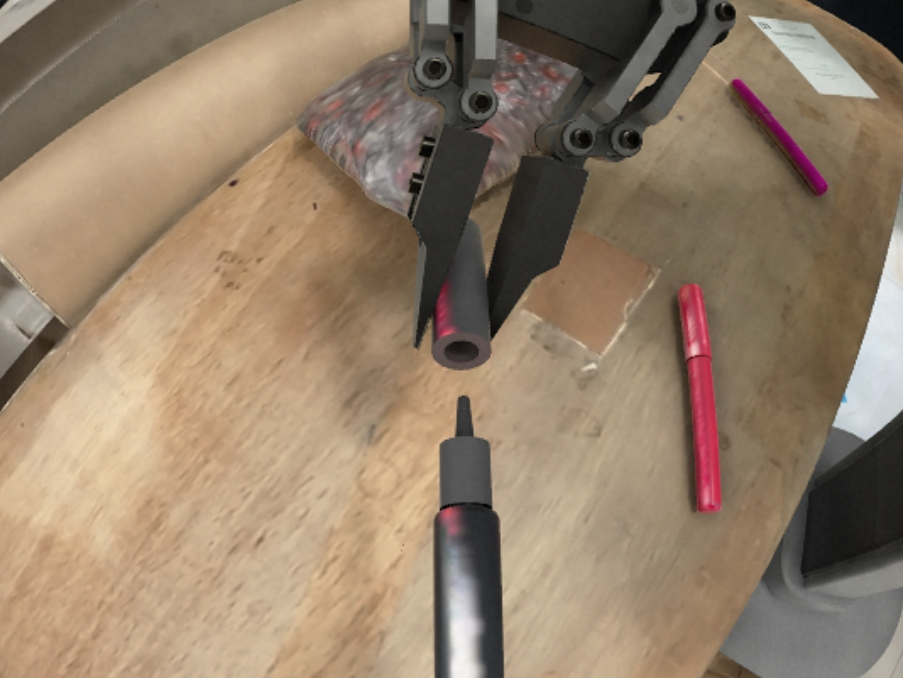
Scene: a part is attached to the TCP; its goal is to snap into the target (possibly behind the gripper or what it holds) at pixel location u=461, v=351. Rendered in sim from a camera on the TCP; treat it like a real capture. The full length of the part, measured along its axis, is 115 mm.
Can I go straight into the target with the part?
Not yet. Tilt the part's tail end 8 degrees to the near side, pivoting on its leading end. Then guide it straight in.
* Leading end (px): (463, 397)
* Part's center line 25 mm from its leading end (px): (465, 498)
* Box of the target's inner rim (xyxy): [443, 340, 479, 362]
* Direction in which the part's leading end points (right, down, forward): [-0.01, -0.88, 0.48]

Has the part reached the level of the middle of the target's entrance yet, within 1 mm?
No
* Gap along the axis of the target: 14.0 mm
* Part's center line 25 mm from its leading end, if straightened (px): (465, 493)
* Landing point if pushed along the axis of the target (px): (462, 351)
